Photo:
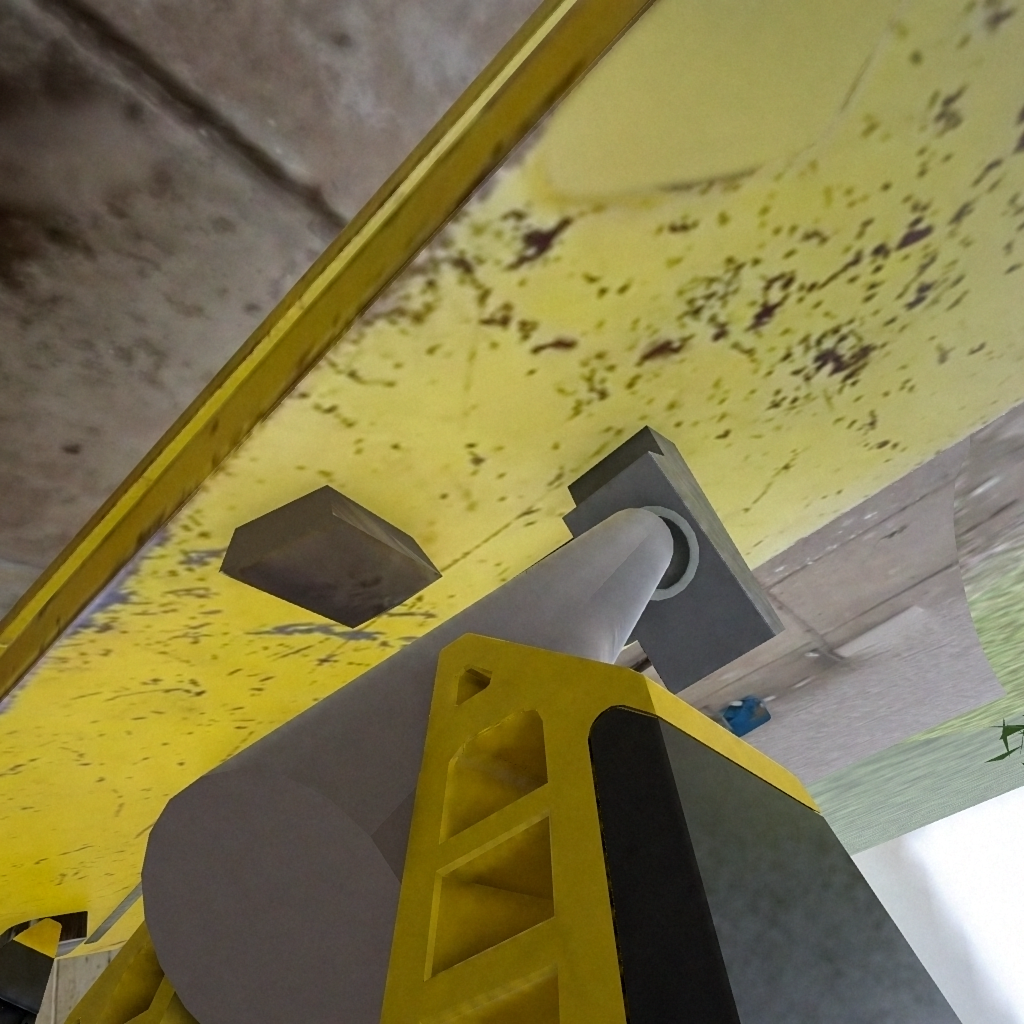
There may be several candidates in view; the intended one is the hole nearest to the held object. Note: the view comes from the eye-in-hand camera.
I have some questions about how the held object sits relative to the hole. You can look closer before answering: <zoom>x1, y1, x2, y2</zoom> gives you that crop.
<zoom>420, 400, 740, 720</zoom>
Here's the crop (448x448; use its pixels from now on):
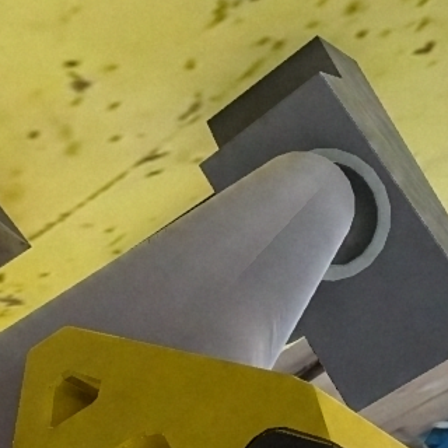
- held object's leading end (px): (300,204)
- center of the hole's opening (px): (324,214)
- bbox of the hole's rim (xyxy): [275, 161, 377, 267]
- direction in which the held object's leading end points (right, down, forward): [0.31, -0.11, 0.94]
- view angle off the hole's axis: 19°
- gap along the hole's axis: 6.4 mm
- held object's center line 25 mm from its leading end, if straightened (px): (266,204)

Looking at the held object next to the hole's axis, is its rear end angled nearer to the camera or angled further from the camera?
nearer

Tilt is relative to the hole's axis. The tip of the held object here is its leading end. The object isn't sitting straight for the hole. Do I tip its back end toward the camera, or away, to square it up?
Away

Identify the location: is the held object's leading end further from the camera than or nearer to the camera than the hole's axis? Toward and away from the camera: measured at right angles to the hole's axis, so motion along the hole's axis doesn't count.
further

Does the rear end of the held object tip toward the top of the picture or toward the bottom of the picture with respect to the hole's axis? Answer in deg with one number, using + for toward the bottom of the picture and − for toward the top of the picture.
9

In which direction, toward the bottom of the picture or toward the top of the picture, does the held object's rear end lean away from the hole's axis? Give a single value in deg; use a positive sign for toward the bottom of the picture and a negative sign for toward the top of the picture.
9

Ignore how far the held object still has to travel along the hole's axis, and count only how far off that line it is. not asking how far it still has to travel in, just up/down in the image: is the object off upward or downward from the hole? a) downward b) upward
b
